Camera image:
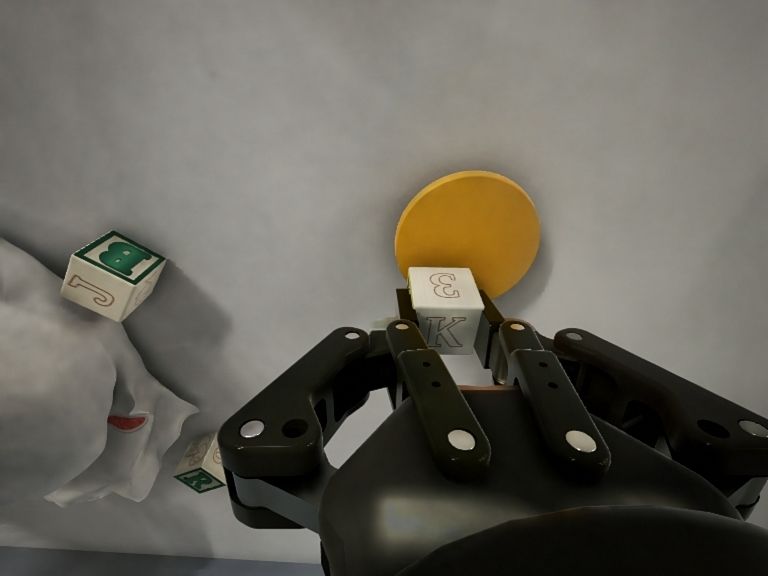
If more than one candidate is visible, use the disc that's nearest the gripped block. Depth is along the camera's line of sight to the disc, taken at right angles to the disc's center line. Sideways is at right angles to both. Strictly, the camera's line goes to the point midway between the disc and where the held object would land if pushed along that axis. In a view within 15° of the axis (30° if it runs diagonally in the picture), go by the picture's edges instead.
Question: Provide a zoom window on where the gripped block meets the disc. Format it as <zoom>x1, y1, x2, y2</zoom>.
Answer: <zoom>200, 50, 600, 450</zoom>
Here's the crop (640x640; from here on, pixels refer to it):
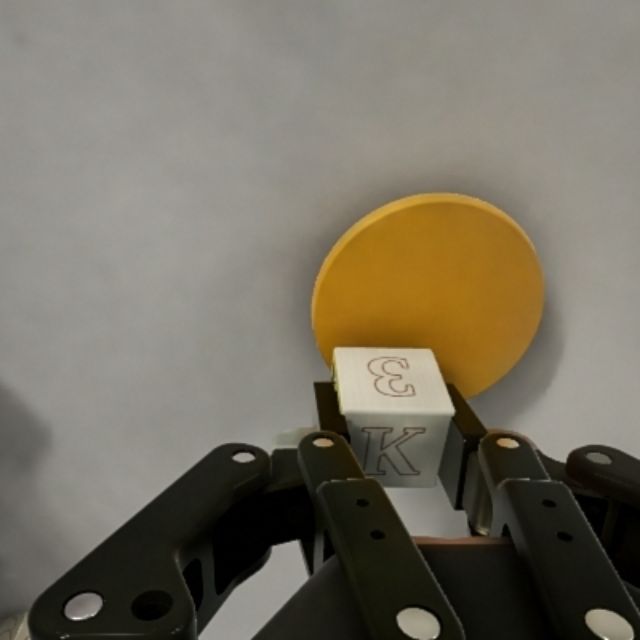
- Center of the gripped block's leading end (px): [377, 385]
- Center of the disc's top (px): [427, 317]
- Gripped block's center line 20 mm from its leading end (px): [386, 427]
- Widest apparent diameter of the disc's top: 238 px
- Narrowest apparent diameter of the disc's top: 204 px
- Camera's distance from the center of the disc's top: 17.8 cm
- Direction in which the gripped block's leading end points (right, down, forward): [-0.02, -0.60, 0.80]
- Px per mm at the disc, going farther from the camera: 2.8
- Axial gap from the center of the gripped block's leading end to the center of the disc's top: 0.0072 m
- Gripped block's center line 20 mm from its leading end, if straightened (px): [385, 423]
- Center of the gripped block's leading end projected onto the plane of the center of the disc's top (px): [374, 373]

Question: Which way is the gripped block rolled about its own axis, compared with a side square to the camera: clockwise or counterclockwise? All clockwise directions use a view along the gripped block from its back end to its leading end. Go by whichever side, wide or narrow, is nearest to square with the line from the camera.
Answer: Clockwise

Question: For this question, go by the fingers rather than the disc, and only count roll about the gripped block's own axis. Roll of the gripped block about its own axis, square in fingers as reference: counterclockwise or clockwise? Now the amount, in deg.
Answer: 1° clockwise

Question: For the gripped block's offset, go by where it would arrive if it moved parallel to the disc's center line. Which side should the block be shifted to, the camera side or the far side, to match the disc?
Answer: The camera side, 14.2 mm.

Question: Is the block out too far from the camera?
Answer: Yes

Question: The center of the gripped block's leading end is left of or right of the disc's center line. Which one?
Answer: Left

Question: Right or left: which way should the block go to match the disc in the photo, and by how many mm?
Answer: Right, 21.2 mm
